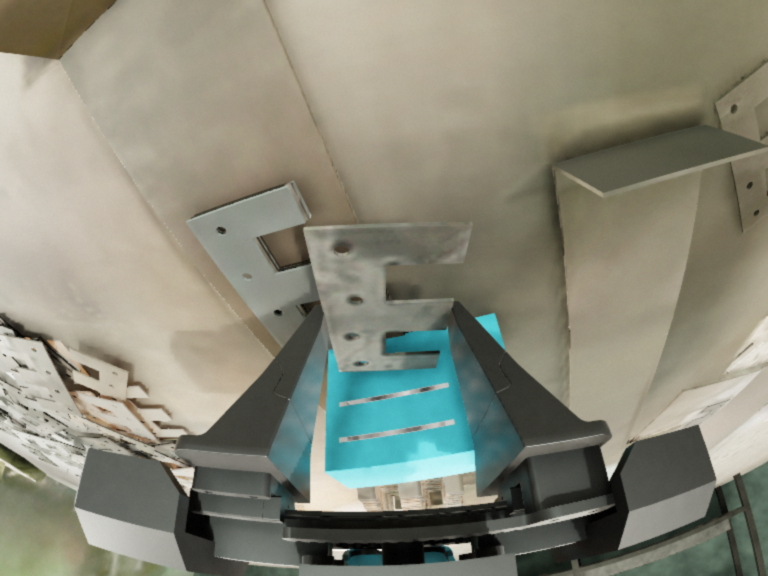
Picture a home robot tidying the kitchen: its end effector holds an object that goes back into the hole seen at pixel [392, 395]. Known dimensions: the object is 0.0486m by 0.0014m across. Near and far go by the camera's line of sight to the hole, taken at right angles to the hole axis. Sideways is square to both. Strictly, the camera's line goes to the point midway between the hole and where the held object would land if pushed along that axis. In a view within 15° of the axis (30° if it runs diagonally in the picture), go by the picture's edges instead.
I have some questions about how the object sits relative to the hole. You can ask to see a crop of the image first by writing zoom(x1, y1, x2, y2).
zoom(210, 120, 520, 430)
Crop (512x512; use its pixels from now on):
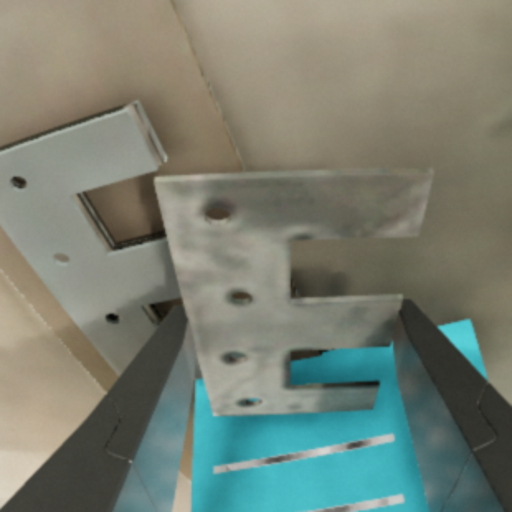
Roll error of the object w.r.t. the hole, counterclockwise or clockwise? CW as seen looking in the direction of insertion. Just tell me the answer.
clockwise
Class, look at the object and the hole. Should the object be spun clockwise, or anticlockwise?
anticlockwise
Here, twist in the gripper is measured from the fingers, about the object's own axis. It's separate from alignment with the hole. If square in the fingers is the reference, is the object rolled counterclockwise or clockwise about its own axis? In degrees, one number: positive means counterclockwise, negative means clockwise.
1
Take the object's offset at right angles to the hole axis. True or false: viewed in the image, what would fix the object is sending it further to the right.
False
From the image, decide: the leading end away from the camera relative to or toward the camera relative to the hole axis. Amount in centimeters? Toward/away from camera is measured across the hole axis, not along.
away, 0.82 cm
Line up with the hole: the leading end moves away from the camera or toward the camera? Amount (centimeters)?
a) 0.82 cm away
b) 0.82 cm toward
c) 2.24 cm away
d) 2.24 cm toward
b
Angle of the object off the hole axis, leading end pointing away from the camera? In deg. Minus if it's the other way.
14
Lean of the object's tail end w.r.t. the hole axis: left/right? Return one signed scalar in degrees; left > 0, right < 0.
-11
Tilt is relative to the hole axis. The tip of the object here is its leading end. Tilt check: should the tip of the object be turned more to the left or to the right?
right
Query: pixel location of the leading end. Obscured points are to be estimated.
[293, 411]
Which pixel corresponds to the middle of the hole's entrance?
[301, 455]
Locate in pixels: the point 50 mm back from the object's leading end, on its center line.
[293, 328]
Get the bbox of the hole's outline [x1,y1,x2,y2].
[226, 436, 380, 471]
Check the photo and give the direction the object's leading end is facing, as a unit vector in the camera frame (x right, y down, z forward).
[0.00, 0.57, 0.82]
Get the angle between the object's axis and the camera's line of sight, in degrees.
23 degrees
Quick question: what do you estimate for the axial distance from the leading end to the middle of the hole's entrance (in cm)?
1.12 cm
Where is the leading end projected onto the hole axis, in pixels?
[291, 438]
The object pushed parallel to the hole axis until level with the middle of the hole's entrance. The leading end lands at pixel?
[302, 428]
